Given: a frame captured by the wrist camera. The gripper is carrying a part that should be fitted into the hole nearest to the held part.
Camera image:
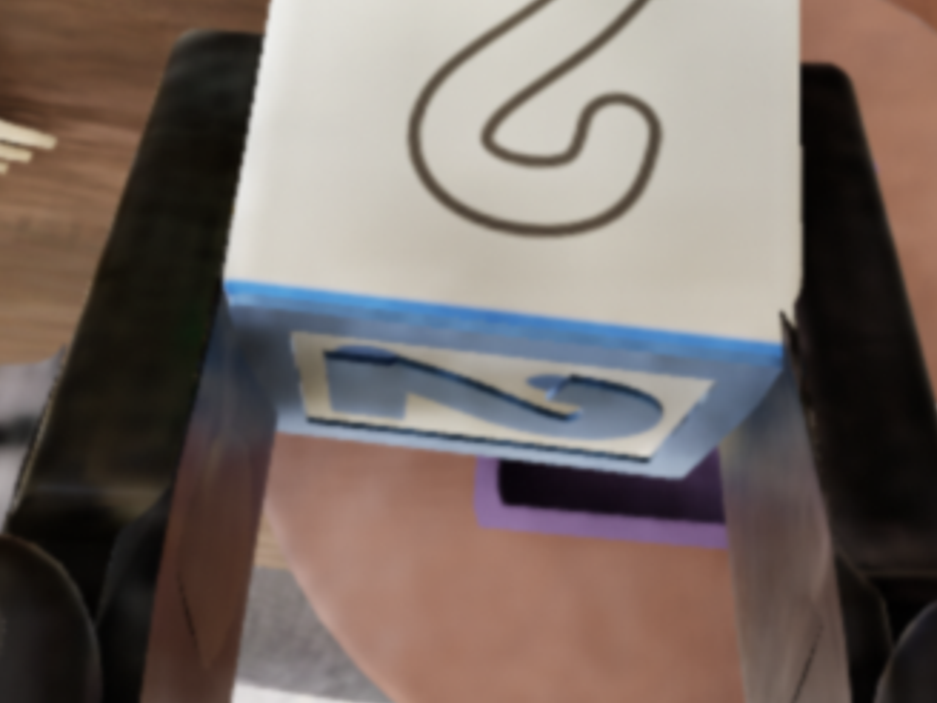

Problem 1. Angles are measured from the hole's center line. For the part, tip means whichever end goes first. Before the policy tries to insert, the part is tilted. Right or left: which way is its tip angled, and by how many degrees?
Left, 2 degrees
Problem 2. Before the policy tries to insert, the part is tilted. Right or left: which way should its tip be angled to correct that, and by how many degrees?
Right, 2 degrees
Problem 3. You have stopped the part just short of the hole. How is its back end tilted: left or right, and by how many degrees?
Right, 2°
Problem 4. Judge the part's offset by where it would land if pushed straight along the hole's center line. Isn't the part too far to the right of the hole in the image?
No
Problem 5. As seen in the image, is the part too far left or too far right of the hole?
Too far left
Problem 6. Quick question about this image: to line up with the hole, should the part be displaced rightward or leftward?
It should be displaced rightward.
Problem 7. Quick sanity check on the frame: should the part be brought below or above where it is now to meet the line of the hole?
Below
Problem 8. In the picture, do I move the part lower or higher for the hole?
Move it lower in the picture.
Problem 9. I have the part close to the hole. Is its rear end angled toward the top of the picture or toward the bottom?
Top
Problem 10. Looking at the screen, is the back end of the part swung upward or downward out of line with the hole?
upward
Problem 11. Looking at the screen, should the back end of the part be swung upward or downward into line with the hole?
downward
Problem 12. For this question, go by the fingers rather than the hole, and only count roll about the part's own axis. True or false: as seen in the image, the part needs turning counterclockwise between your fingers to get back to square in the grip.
True
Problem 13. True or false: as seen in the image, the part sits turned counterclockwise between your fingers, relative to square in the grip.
False
